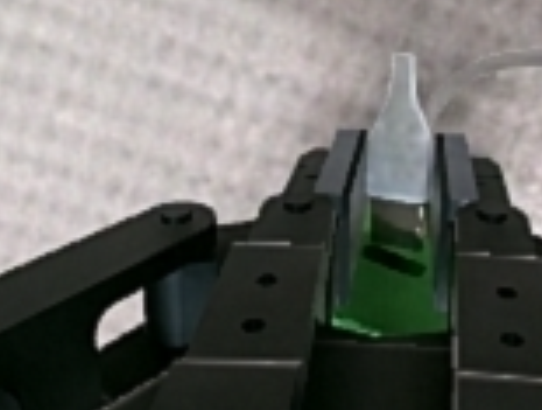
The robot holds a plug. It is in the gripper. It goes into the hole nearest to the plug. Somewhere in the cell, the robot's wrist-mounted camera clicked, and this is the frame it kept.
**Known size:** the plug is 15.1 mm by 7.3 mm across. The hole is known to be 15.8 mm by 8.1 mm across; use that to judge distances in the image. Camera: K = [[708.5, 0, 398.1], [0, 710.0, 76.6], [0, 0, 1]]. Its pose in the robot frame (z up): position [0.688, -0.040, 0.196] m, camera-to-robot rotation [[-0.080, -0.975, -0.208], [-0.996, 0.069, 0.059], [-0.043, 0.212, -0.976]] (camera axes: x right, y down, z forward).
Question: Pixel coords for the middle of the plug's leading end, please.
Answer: (397, 244)
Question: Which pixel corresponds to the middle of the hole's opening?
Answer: (392, 260)
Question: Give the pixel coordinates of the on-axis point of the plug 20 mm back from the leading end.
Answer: (400, 161)
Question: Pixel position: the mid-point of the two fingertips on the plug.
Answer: (399, 184)
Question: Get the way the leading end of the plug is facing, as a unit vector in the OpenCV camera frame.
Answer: [-0.03, 0.98, 0.20]
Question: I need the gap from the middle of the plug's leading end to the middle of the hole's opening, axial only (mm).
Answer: 5
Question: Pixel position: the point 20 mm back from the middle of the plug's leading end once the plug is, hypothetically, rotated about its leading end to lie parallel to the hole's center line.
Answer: (421, 164)
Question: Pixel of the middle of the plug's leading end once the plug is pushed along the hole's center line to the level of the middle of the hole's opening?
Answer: (391, 264)
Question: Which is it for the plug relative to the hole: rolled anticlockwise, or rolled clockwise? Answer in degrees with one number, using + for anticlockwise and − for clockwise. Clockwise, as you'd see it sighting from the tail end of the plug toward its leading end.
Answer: -4.8
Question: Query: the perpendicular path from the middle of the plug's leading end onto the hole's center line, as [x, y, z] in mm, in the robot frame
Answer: [0.0, 0.0, -2.0]
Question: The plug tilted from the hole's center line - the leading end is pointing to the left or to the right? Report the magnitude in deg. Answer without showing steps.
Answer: 13.8 degrees right
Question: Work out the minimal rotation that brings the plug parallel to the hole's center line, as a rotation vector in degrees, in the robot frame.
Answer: [0, 0, -14]
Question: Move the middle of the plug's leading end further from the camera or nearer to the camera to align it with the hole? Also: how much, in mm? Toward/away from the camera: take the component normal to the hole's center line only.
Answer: 2 mm further
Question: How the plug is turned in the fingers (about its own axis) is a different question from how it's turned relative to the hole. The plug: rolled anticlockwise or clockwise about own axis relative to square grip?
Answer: clockwise
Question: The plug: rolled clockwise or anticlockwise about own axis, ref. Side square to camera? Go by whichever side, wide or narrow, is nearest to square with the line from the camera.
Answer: clockwise
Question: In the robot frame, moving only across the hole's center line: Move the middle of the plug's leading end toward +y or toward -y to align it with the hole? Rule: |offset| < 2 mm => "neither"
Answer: neither
